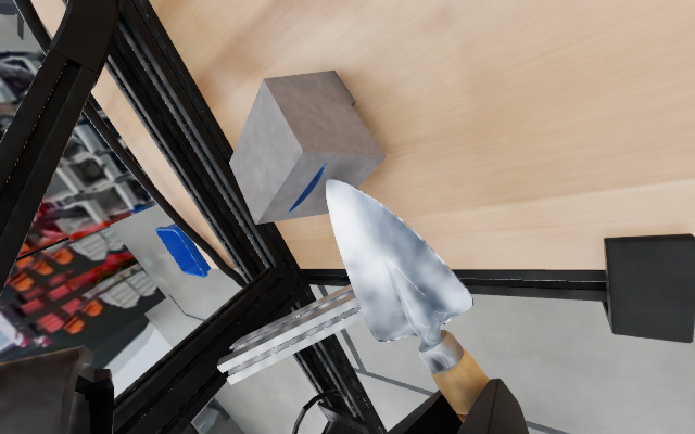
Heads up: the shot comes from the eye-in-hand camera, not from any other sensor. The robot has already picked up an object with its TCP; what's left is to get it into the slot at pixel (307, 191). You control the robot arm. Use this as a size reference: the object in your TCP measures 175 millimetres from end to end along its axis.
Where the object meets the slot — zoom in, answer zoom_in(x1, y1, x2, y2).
zoom_in(190, 0, 610, 420)
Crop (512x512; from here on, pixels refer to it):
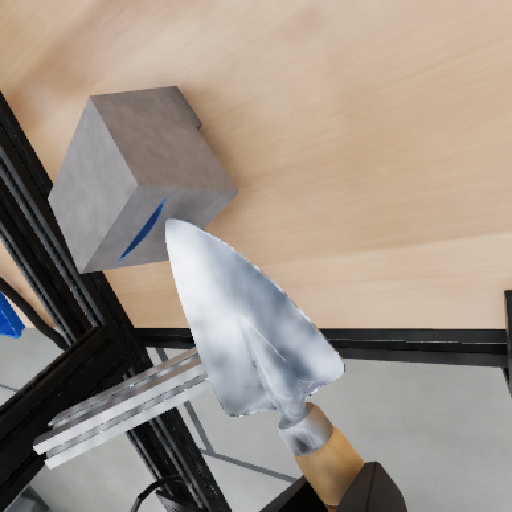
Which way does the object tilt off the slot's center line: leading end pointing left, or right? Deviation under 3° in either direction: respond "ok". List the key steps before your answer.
Leading end at (167, 219)
50 mm back along its center line: (248, 333)
If it were straight, that would be at (235, 341)
The difference has a component of 15.5 px right
At about 3.04 px/mm, that's 15.5 / 3.04 = 5.1 mm
Its back end leans asin(5.1 / 50) = 6° that way, so its leading end points left
Answer: Left
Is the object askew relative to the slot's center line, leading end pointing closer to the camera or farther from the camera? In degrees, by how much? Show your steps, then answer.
If it were straight, the object would be seen about 63° from end-on
It's seen about 68° from end-on
Its back end leans 68 - 63 = 5° farther from the camera, so its leading end points closer to the camera
Answer: 5° closer
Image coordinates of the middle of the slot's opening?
(143, 232)
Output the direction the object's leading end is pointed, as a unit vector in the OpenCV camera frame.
[-0.56, -0.80, 0.23]
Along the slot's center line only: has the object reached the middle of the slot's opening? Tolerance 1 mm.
Yes
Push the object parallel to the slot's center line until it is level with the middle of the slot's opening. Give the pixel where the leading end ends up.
(166, 219)
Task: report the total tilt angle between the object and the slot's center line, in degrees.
7
